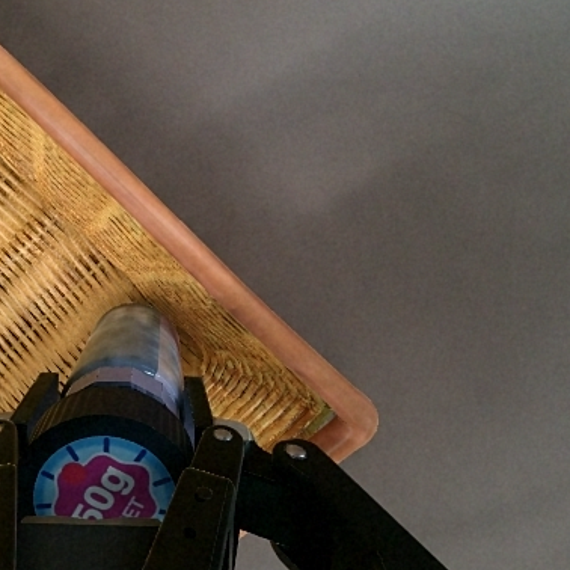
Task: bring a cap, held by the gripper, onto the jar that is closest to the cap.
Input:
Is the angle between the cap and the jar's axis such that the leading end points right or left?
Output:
left

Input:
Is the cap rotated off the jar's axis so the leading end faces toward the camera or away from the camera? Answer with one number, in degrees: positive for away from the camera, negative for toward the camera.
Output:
-1

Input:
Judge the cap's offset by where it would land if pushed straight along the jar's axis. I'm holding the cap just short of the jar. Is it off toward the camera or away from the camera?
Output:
It's off toward the camera.

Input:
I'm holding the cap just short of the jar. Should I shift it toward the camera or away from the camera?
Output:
I should shift it away from the camera.

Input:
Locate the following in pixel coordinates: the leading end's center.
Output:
(110, 463)

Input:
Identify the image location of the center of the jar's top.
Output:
(115, 443)

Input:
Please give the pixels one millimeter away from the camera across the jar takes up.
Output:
2.7

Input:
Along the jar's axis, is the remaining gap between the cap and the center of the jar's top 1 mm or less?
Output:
no

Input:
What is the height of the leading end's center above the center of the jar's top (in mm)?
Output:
12.2 mm

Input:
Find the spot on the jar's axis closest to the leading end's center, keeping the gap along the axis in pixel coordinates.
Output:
(109, 470)

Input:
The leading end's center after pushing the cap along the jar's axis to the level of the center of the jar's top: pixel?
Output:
(116, 436)

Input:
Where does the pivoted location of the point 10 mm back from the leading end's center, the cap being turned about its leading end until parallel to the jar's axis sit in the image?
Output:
(105, 490)
